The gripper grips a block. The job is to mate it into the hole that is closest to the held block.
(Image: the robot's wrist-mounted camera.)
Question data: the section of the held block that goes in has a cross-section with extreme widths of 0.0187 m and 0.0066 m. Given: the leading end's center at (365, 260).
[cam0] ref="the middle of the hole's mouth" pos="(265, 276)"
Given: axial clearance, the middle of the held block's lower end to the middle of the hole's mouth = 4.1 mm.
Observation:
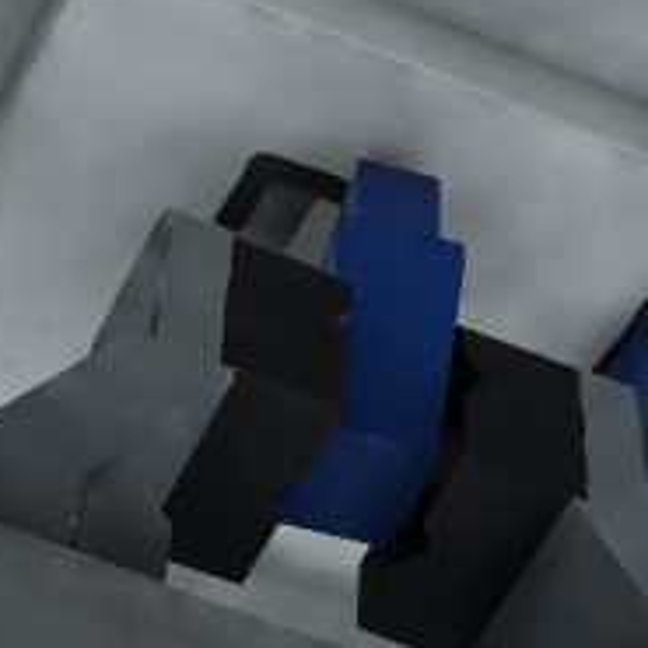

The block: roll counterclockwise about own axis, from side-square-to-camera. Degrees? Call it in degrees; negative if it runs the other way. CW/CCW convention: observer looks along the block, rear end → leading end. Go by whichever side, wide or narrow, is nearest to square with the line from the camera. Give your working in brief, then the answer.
Across its leading end, its midline runs from (325, 250) to (405, 270)
Square to the camera, that would run from (324, 258) to (407, 261)
So it's rolled about 15° clockwise
Answer: -15
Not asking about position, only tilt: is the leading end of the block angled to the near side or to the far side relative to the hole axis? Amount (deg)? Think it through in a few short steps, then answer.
If it were straight, the block would be seen about 42° from end-on
It's seen about 37° from end-on
Its rear end leans 42 - 37 = 5° to the near side, so its leading end points to the far side
Answer: far side, 5 deg
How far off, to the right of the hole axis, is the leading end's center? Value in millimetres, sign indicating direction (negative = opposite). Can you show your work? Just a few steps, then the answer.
Leading end at (365, 260), hole at (265, 276)
Gap along the axis ≈ 4.1 mm
Pushed straight in, it lands at (367, 226)
Its miss has a component of 97.9 px right
Scale that way ≈ 12.3 px/mm
Offset = 97.9 / 12.3 = 8.0 mm
Answer: 8.0
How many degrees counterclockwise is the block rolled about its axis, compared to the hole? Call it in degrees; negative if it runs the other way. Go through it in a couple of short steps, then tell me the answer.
Across its leading end, its midline runs from (325, 250) to (405, 270)
Matched to the hole, that would run from (328, 245) to (402, 275)
So it's rolled about 9° counterclockwise
Answer: 9
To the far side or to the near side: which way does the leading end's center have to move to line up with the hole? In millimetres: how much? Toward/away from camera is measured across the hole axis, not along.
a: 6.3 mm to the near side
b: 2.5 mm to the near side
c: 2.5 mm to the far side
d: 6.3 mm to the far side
d
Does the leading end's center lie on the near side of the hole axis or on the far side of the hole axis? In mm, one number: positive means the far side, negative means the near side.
-6.3
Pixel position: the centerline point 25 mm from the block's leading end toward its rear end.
(356, 472)
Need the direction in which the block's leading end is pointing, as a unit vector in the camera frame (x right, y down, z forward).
[-0.01, -0.48, 0.87]
